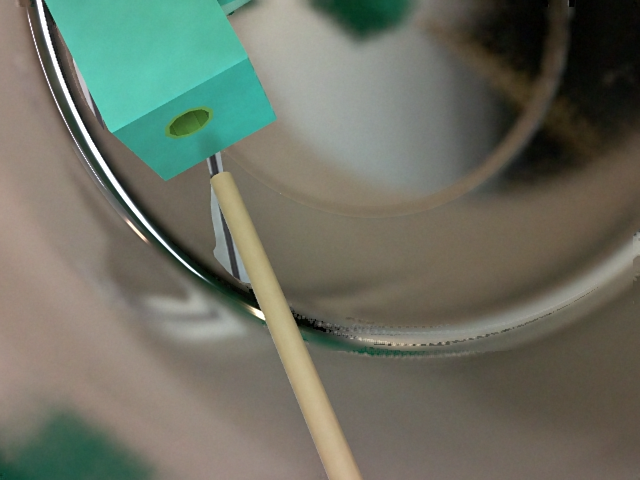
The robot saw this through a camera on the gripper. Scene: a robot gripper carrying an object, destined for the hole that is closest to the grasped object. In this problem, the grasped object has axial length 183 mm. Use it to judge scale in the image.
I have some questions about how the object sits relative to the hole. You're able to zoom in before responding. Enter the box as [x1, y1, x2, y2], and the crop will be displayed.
[120, 90, 370, 340]
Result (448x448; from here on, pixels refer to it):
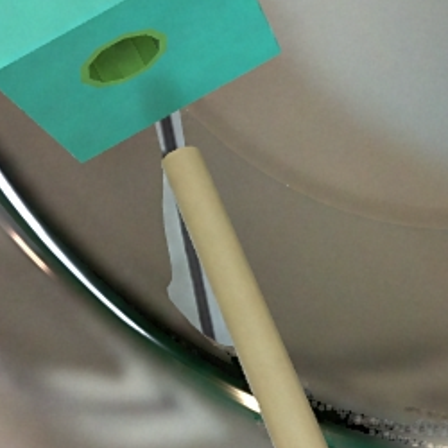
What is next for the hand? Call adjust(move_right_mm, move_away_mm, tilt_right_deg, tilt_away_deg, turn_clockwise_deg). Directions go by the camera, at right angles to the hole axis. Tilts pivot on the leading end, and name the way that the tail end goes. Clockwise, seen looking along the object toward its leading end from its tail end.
adjust(-0.4, -2.8, 5, 6, 0)
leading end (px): (180, 158)
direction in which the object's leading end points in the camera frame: [-0.39, -0.85, 0.35]
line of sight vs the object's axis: 62°
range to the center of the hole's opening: 14.5 cm
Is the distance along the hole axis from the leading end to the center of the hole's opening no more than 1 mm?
no
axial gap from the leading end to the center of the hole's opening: 11.7 mm
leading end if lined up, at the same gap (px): (172, 150)
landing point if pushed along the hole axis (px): (133, 67)
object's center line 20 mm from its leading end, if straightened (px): (266, 321)
